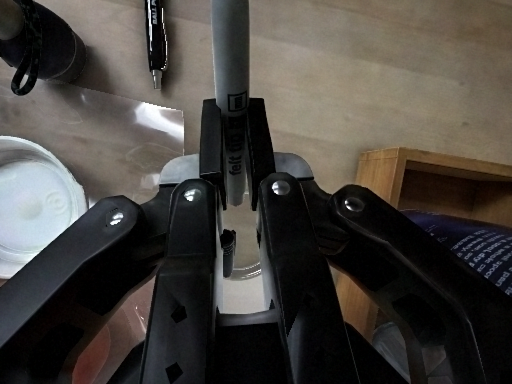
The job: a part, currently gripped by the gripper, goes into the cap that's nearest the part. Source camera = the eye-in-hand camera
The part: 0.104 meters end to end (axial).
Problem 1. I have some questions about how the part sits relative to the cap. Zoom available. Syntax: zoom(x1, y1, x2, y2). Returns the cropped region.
zoom(190, 130, 330, 270)
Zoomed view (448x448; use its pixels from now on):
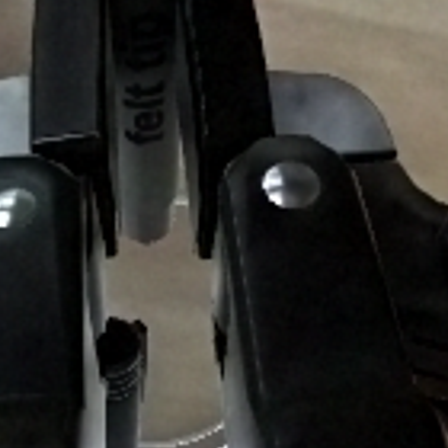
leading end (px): (146, 243)

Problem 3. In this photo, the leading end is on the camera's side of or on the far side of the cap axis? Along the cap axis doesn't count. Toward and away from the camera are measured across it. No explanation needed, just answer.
far side
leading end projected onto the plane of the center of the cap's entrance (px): (147, 333)

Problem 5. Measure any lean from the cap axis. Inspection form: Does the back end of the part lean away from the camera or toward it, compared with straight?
The back end leans 7° toward the camera.

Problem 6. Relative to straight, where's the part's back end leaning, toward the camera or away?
It's leaning toward the camera.
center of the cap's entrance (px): (109, 342)
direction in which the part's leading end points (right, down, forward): [-0.04, 0.58, 0.81]
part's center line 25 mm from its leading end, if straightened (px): (145, 139)
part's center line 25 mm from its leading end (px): (144, 153)

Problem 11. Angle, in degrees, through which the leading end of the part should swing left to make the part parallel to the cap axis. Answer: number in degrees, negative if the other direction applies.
1
